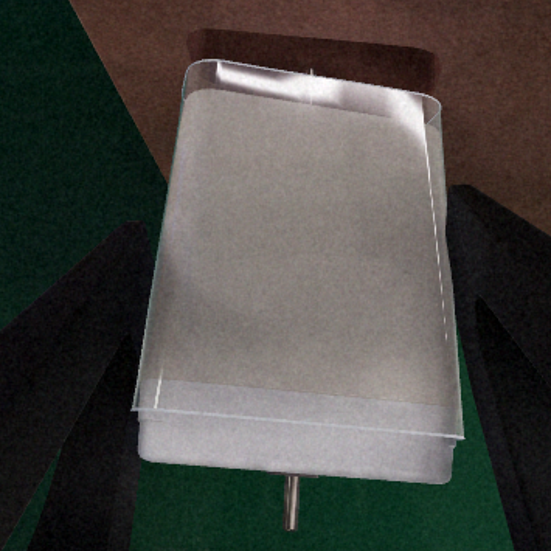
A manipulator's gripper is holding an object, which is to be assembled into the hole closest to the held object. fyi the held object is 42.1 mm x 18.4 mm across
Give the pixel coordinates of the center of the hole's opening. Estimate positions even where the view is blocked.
[311, 68]
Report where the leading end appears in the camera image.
[311, 70]
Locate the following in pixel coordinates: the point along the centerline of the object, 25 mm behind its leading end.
[304, 213]
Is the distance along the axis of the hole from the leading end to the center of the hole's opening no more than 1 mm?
yes
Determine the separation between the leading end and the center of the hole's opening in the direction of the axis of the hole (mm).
0.5
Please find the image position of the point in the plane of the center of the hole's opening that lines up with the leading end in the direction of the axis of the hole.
[311, 68]
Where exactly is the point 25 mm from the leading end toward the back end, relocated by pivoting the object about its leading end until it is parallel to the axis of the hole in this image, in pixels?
[292, 211]
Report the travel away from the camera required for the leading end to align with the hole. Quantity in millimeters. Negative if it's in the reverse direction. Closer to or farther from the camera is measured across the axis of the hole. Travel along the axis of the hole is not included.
0.1
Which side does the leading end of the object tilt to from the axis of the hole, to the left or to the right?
left
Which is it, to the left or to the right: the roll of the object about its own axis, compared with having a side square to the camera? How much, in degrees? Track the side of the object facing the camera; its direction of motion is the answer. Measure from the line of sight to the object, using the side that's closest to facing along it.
13° right
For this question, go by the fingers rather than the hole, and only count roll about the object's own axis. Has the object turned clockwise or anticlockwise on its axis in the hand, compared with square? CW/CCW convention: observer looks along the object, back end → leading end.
clockwise
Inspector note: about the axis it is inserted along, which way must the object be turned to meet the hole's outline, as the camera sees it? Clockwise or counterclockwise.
counterclockwise
